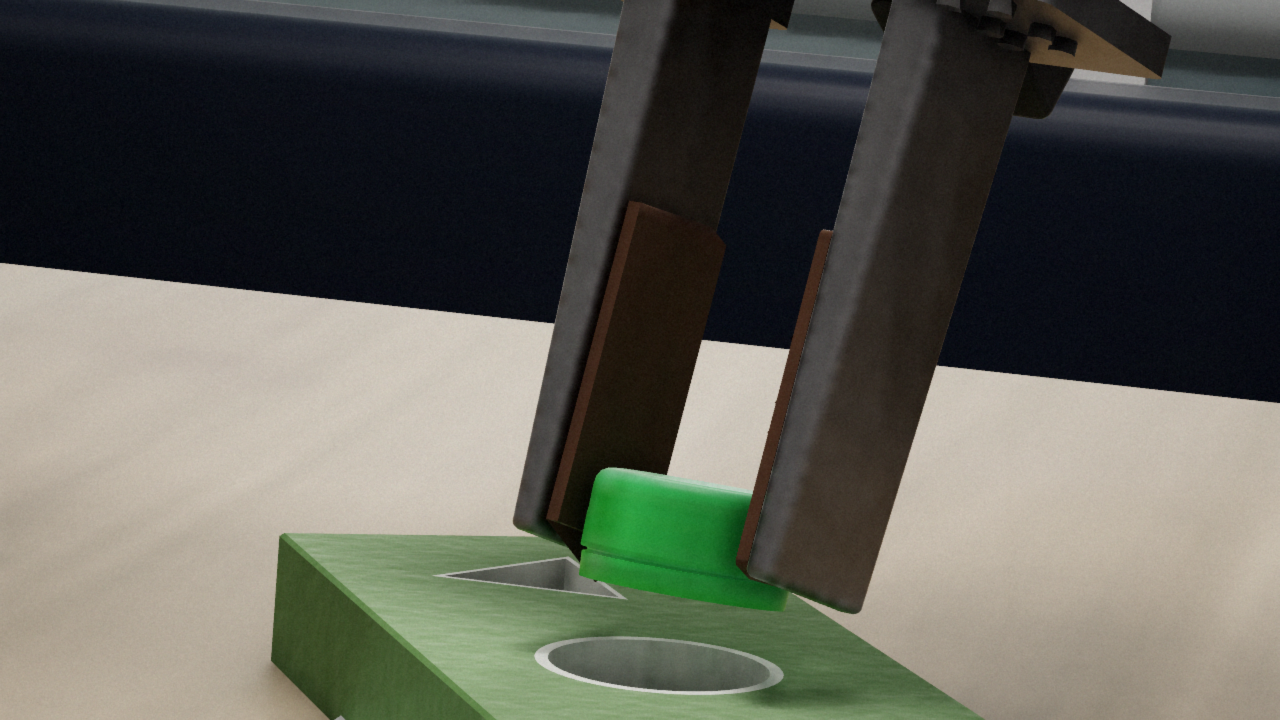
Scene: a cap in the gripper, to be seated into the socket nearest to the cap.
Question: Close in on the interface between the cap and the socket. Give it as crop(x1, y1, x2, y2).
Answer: crop(470, 230, 960, 720)
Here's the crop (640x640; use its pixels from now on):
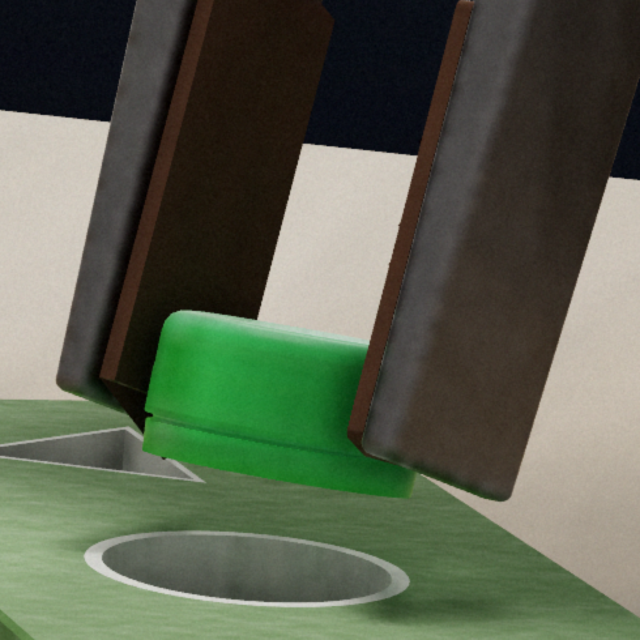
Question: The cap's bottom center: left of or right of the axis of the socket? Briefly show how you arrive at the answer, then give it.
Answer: Bottom at (276, 473), socket at (246, 568)
Gap along the axis ≈ 9.8 mm
Pushed straight in, it lands at (269, 563)
Its miss has a component of 22.0 px right
Scale that way ≈ 9.41 px/mm
Offset = 22.0 / 9.41 = 2.3 mm
Answer: right
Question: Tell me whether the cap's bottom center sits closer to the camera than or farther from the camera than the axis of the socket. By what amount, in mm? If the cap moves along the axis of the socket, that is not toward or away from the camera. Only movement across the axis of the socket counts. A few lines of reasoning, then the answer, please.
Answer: Bottom at (276, 473), socket at (246, 568)
Gap along the axis ≈ 9.8 mm
Pushed straight in, it lands at (269, 563)
Its miss has a component of 6.6 px farther from the camera
Scale that way ≈ 2.06 px/mm
Offset = 6.6 / 2.06 = 3.2 mm
Answer: farther, 3.2 mm
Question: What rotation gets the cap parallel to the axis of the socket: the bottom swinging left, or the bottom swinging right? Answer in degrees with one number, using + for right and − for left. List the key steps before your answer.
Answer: Bottom at (276, 473)
10 mm back along its center line: (293, 380)
If it were straight, that would be at (284, 381)
The difference has a component of 8.8 px right
At about 9.42 px/mm, that's 8.8 / 9.42 = 0.9 mm
Its top leans asin(0.9 / 10) = 5° that way, so its bottom points left
Answer: +5
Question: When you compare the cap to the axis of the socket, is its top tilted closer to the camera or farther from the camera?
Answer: farther
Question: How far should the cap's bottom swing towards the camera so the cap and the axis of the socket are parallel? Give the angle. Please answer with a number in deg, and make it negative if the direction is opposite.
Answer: -9
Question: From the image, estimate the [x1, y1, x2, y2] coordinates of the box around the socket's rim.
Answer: [101, 534, 392, 602]
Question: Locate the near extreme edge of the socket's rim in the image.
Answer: (244, 600)
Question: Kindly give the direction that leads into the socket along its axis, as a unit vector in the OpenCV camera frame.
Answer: [-0.08, 0.98, 0.16]
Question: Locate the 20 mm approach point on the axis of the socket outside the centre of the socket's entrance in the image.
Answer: (261, 383)
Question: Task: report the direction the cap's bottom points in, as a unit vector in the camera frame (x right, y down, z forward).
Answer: [-0.17, 0.98, 0.00]
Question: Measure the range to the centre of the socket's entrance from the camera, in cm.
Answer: 66.1 cm
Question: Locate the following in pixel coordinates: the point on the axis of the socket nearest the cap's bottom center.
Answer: (254, 478)
